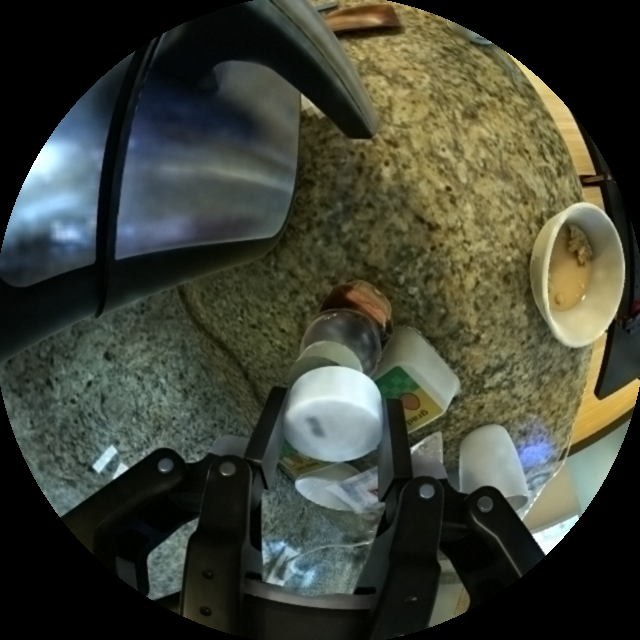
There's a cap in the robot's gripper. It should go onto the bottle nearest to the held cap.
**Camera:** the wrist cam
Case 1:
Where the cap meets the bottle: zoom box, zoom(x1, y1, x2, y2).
zoom(250, 310, 430, 490)
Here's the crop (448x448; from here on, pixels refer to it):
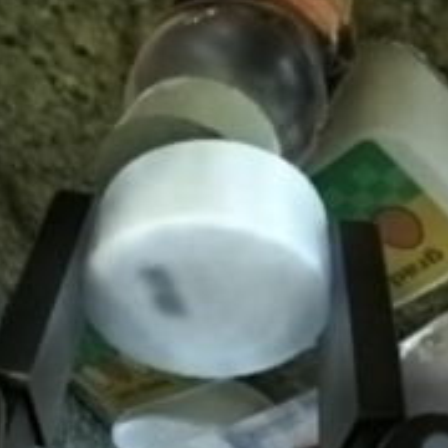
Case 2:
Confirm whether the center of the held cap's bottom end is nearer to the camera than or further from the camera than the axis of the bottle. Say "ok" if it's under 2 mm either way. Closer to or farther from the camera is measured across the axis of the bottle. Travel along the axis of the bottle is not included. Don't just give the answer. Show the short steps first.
Leading end at x=211, y=233, bottle at x=177, y=192
Gap along the axis ≈ 9.5 mm
Pushed straight on, it lands at x=225, y=201
Its miss has a component of 12.4 px nearer to the camera
Scale that way ≈ 3.79 px/mm
Offset = 12.4 / 3.79 = 3.3 mm
Answer: Nearer
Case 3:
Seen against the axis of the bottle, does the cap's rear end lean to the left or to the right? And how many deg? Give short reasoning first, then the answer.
Leading end at x=211, y=233
10 mm back along its center line: x=208, y=273
If it were straight, that would be at x=194, y=271
The difference has a component of 12.5 px to the right
At about 6.01 px/mm, that's 12.5 / 6.01 = 2.1 mm
Its rear end leans asin(2.1 / 10) = 12° that way, so its leading end points to the left
Answer: Right, 12°
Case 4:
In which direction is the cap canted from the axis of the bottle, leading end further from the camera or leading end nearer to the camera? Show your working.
Leading end at x=211, y=233
10 mm back along its center line: x=208, y=273
If it were straight, that would be at x=194, y=271
The difference has a component of 3.5 px nearer to the camera
At about 3.91 px/mm, that's 3.5 / 3.91 = 0.9 mm
Its rear end leans asin(0.9 / 10) = 5° that way, so its leading end points further from the camera
Answer: Further
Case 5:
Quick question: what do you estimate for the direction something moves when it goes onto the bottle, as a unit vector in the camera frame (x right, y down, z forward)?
[0.33, -0.35, 0.88]
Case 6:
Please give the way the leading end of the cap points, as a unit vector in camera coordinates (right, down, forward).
[0.11, -0.35, 0.93]
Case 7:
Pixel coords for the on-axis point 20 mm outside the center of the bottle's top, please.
x=138, y=260
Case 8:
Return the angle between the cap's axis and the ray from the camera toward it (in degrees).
42°
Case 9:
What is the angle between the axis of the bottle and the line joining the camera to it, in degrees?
43°
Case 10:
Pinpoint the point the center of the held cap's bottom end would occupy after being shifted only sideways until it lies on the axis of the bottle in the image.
x=160, y=222
